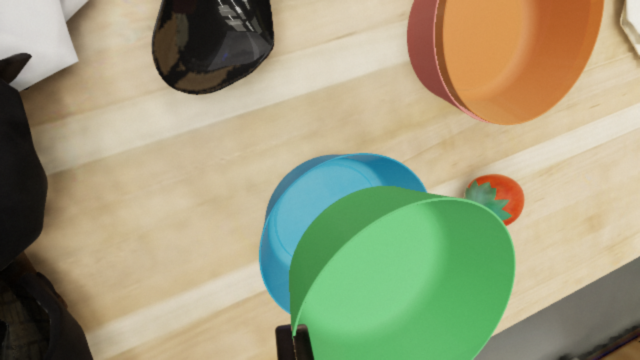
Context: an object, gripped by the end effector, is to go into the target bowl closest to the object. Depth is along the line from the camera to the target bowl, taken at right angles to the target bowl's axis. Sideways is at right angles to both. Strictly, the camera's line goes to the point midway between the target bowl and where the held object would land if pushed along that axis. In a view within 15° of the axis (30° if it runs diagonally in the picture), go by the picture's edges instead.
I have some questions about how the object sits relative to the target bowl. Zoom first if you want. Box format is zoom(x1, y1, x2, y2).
zoom(210, 80, 490, 360)
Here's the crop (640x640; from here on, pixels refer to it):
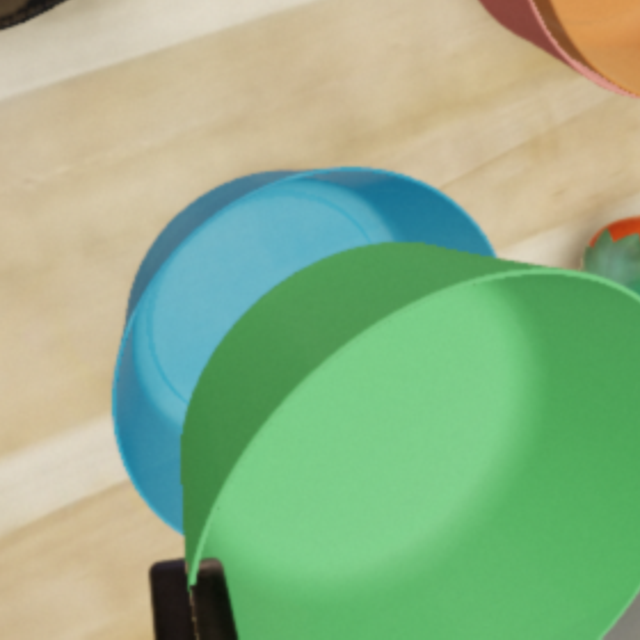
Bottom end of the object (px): [359, 415]
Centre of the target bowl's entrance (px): [327, 376]
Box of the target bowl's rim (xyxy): [119, 174, 506, 555]
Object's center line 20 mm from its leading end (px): [400, 461]
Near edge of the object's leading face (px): [256, 296]
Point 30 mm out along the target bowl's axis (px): [376, 433]
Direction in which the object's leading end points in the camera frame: [-0.35, -0.33, 0.88]
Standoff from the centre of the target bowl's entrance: 19.8 mm
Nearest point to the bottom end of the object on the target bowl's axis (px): [358, 412]
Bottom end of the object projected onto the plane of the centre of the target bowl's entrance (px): [328, 379]

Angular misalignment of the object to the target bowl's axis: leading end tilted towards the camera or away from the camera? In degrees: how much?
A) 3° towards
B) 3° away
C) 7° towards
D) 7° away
A

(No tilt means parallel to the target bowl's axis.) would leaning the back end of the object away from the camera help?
no
